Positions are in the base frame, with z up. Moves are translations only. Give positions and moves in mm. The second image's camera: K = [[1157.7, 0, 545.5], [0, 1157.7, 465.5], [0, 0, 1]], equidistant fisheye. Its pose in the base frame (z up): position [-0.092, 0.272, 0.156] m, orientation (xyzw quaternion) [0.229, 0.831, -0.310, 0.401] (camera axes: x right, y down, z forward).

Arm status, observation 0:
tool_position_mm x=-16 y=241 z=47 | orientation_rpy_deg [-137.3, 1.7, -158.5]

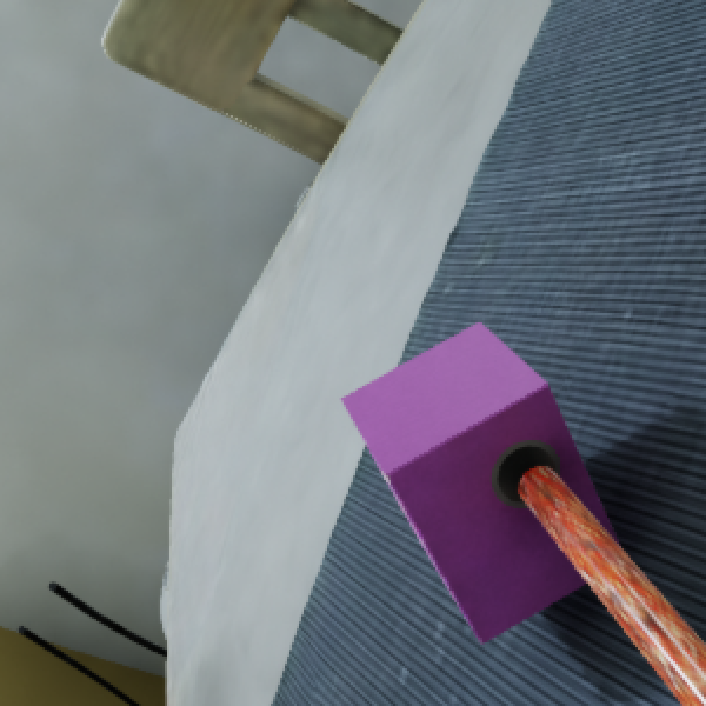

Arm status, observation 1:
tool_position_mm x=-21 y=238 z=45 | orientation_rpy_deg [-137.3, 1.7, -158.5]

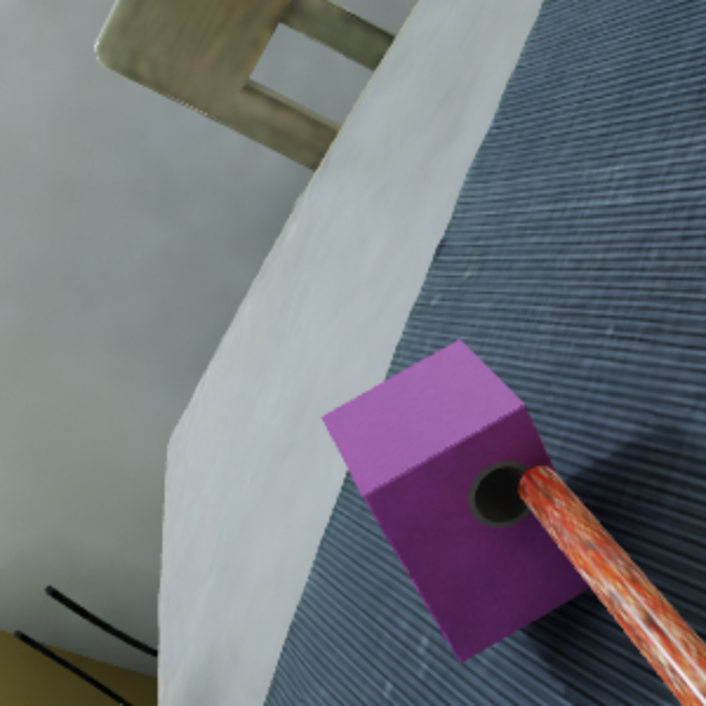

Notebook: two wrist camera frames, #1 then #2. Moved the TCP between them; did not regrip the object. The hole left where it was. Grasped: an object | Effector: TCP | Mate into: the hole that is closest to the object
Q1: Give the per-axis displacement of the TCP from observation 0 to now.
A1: x=-5 y=-3 z=-2
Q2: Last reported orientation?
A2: [-137.3, 1.7, -158.5]
